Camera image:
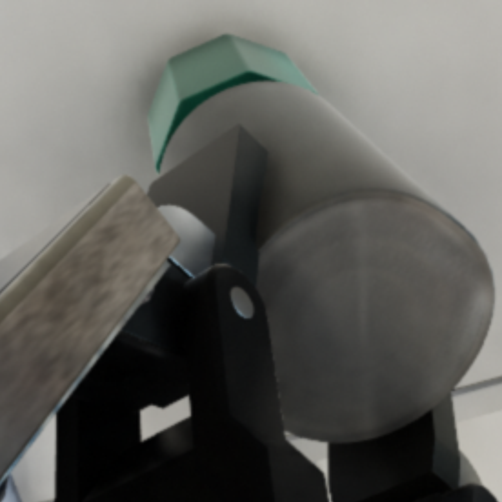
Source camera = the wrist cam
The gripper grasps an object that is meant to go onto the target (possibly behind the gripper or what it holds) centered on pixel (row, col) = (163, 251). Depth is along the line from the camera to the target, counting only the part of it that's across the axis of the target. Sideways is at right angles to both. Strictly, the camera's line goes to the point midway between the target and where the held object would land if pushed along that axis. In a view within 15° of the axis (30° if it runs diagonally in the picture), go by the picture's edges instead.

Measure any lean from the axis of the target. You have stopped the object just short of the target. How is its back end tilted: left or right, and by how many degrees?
Right, 5°

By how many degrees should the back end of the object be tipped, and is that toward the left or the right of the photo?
5°, toward the left.

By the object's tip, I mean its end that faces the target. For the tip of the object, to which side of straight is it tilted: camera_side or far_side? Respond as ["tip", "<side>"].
["tip", "camera_side"]

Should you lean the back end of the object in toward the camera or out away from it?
toward

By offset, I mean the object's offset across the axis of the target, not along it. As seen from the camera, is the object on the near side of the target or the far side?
far

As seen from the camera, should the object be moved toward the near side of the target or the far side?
near

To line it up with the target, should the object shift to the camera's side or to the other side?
the camera's side
